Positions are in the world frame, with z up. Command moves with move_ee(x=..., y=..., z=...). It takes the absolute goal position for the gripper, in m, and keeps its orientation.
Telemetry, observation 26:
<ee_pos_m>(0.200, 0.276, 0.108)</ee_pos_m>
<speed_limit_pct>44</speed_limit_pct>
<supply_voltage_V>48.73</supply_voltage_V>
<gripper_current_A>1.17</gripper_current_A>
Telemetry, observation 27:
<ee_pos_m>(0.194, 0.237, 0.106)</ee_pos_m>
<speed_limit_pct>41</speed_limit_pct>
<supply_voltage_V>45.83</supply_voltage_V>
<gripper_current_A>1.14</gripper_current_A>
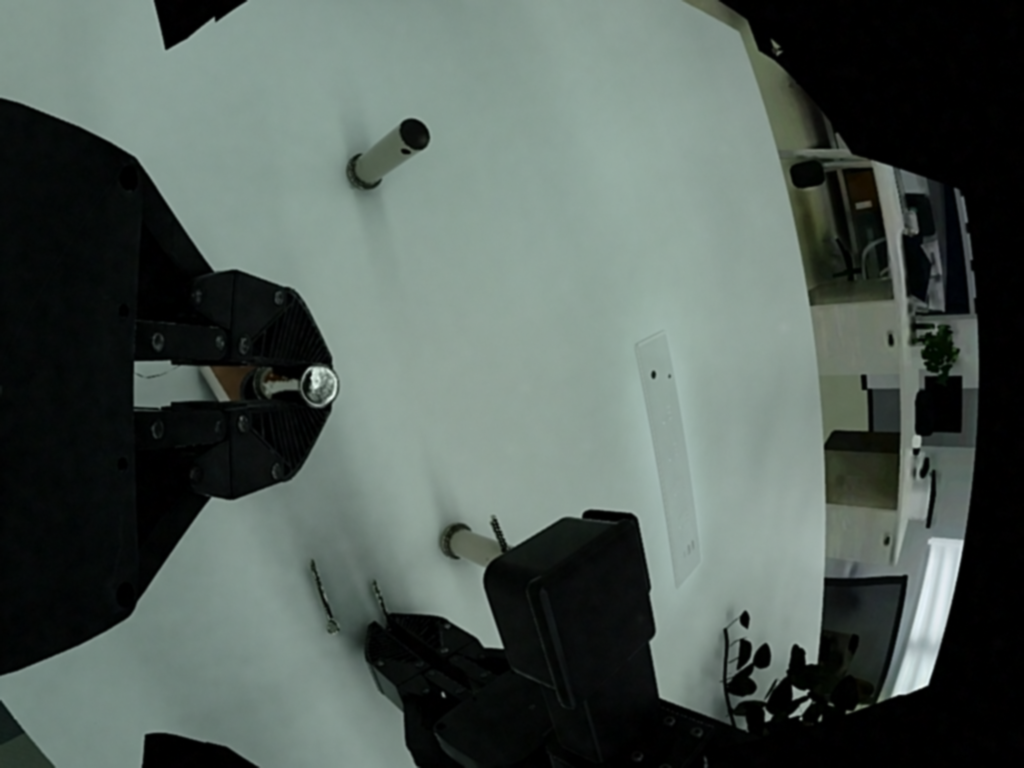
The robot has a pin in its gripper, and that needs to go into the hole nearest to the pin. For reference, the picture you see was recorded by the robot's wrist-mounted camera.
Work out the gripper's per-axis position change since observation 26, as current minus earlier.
(-0.006, -0.039, -0.002)
